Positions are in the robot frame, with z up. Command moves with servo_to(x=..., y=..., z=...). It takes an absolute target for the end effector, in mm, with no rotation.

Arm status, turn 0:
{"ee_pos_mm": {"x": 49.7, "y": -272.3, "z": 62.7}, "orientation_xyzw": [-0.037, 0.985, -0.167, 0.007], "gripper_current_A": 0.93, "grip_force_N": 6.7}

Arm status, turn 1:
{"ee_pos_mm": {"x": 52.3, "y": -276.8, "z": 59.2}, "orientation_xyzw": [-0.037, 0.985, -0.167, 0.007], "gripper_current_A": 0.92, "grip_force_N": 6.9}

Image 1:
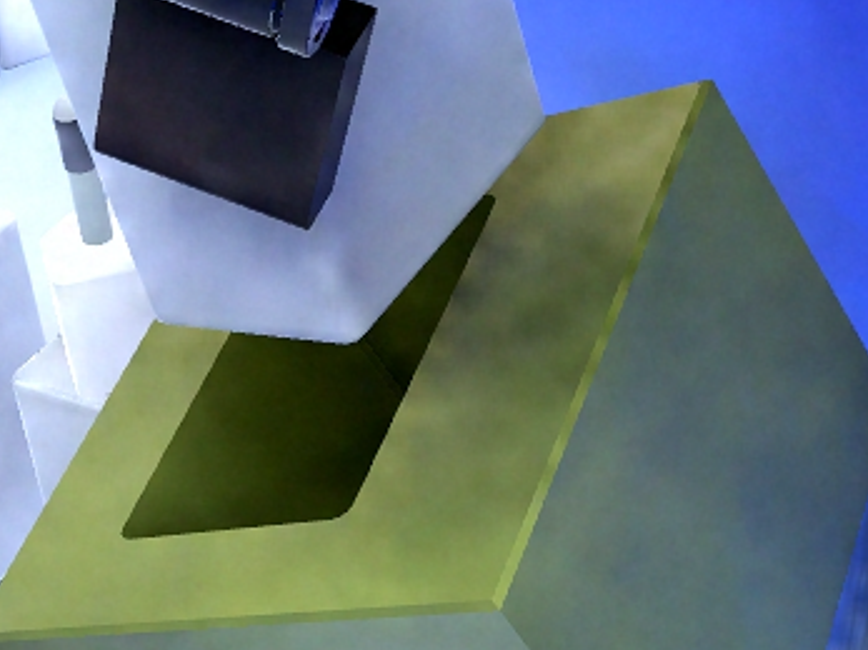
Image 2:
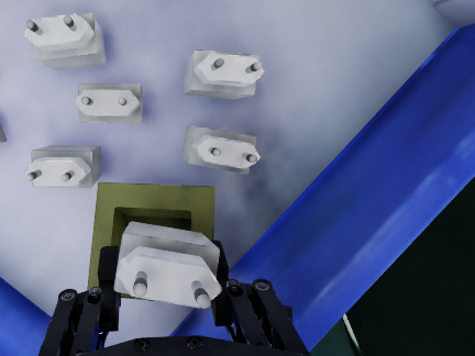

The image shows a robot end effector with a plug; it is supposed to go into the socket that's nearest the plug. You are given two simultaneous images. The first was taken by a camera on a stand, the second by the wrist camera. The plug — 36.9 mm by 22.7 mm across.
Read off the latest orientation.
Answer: [-0.037, 0.985, -0.167, 0.007]
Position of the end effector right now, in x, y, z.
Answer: {"x": 52.3, "y": -276.8, "z": 59.2}
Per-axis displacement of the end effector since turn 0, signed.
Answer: {"x": 2.6, "y": -4.5, "z": -3.5}
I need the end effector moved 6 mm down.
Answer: servo_to(x=52.3, y=-276.8, z=53.2)
